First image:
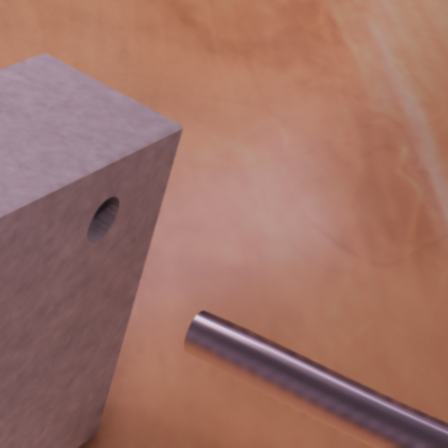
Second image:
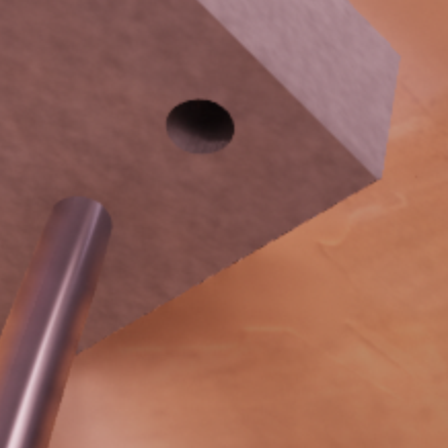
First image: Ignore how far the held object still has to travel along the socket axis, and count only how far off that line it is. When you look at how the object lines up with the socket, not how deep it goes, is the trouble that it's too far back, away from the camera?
No
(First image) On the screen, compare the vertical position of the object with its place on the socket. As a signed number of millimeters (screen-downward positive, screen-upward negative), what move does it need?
-8 mm
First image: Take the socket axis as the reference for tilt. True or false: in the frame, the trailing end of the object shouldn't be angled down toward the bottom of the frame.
False
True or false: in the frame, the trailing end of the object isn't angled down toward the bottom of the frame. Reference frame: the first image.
True
